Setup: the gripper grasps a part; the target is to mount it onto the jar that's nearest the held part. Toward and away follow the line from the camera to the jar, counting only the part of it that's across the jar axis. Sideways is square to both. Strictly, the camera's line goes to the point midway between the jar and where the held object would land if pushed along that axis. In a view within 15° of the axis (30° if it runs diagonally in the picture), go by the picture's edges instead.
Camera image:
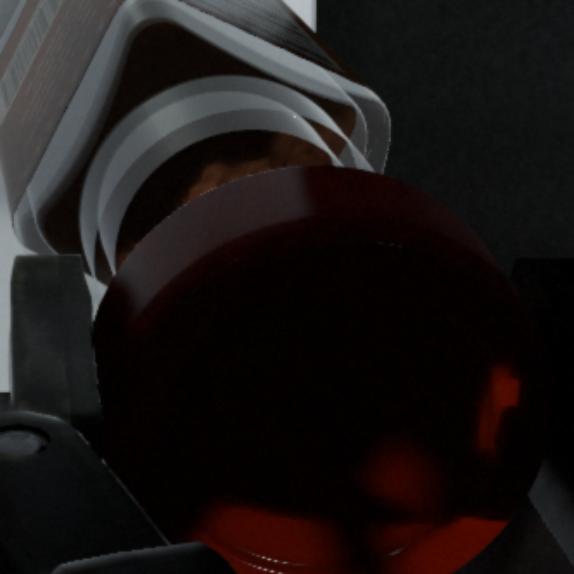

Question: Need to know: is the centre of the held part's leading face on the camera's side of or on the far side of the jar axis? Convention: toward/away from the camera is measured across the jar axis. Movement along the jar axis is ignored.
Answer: camera's side

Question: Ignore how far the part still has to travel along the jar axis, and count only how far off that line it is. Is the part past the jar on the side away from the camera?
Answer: No

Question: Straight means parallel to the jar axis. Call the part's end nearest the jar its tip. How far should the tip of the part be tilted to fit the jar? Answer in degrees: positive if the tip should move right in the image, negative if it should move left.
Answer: -3°

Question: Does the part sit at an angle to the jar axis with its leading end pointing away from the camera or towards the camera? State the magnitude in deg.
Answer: 0°

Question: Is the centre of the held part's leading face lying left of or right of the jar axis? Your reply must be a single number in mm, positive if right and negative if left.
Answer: -0.5

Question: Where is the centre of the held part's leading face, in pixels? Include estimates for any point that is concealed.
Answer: [299, 364]

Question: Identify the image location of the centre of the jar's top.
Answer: [244, 254]

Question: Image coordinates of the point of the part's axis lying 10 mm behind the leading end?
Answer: [319, 412]

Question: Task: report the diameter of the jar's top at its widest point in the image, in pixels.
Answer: 304 px

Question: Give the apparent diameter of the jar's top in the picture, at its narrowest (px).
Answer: 273 px

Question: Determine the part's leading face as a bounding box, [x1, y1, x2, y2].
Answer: [86, 165, 514, 545]

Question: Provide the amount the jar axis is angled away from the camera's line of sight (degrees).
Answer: 26°

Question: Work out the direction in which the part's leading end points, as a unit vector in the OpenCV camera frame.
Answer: [-0.01, -0.37, 0.93]

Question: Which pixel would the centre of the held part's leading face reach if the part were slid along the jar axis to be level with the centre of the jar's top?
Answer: [225, 228]

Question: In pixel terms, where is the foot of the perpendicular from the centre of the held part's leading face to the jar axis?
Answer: [321, 394]

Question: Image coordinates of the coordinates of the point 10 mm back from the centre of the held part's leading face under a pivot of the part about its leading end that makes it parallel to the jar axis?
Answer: [324, 409]

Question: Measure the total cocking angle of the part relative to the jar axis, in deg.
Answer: 3°
